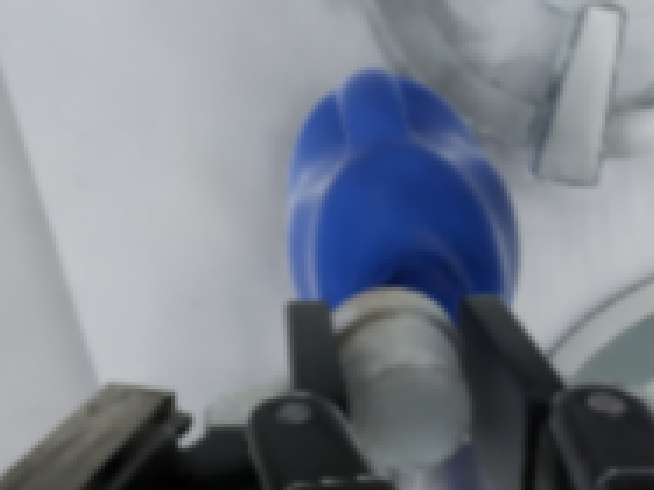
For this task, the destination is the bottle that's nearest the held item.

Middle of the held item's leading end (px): [386, 352]
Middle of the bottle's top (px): [418, 308]
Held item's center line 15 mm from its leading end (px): [400, 391]
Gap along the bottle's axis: 19.3 mm
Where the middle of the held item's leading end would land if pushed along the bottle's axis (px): [380, 319]
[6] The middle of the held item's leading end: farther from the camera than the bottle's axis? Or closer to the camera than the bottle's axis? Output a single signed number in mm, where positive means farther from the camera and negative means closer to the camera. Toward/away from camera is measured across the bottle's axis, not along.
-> +0.7
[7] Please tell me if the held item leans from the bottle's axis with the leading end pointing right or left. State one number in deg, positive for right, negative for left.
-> -4.1
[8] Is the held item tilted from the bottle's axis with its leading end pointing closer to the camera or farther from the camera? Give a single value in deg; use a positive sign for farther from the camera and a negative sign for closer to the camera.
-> -7.1
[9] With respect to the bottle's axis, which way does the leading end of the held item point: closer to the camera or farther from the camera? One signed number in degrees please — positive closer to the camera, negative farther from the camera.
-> +7.1
